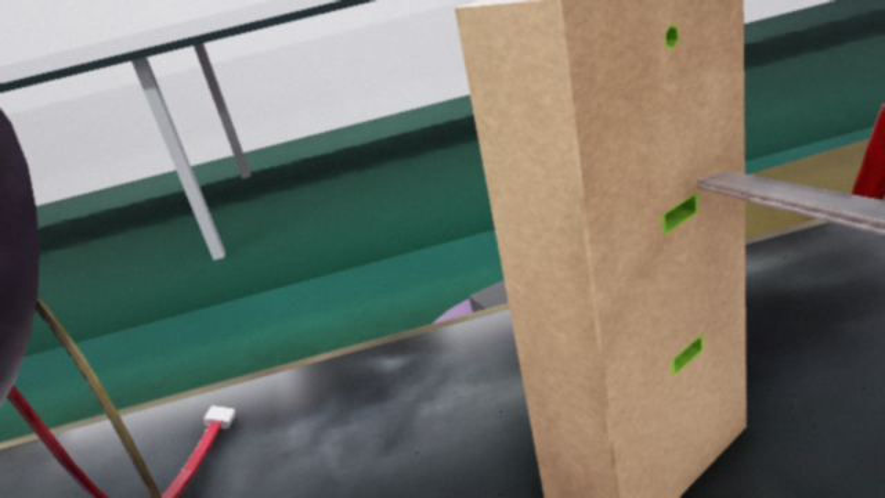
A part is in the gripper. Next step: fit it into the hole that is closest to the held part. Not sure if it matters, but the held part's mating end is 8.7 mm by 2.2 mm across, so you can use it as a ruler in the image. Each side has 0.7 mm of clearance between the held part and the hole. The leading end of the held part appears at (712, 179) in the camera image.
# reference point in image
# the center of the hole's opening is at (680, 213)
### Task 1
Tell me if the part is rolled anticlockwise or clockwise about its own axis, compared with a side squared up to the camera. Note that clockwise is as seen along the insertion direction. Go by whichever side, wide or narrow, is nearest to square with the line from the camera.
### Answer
Anticlockwise
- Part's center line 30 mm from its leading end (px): (874, 215)
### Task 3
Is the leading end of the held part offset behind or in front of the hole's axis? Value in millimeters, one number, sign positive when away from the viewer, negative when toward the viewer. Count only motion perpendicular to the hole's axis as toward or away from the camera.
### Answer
0.8
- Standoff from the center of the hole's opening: 4.3 mm
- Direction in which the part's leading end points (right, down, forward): [-0.47, -0.27, 0.84]
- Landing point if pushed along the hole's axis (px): (691, 176)
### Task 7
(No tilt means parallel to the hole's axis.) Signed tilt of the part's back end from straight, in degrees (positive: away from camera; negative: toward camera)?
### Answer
-10.1°
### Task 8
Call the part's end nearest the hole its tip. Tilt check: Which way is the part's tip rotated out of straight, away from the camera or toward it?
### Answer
The tip is rotated 10.1° away from the camera.
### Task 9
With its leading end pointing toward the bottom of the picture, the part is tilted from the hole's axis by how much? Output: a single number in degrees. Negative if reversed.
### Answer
-3.7
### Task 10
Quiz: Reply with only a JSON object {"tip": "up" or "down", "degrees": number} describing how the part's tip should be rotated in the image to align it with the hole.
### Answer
{"tip": "down", "degrees": 3.7}
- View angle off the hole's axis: 59.7°
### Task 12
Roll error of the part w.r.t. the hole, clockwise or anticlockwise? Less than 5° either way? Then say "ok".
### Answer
Clockwise
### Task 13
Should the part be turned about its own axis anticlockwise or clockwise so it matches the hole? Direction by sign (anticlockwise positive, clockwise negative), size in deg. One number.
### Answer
8.7
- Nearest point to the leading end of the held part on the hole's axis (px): (701, 217)
